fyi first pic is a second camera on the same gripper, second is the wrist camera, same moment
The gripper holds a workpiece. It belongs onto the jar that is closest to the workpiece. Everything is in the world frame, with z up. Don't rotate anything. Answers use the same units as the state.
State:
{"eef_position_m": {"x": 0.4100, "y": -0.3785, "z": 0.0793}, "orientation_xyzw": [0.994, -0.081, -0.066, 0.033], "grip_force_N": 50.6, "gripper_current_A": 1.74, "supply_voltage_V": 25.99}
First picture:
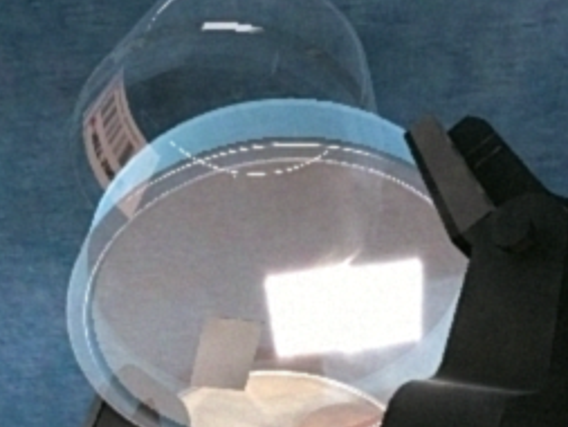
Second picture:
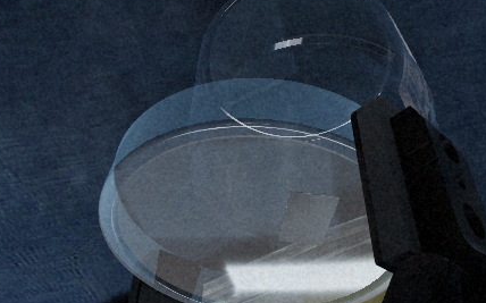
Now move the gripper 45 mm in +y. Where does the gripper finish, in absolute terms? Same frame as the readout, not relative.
{"x": 0.4100, "y": -0.3335, "z": 0.0793}

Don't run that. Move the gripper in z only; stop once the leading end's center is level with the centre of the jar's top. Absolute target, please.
{"x": 0.4100, "y": -0.3785, "z": 0.0646}
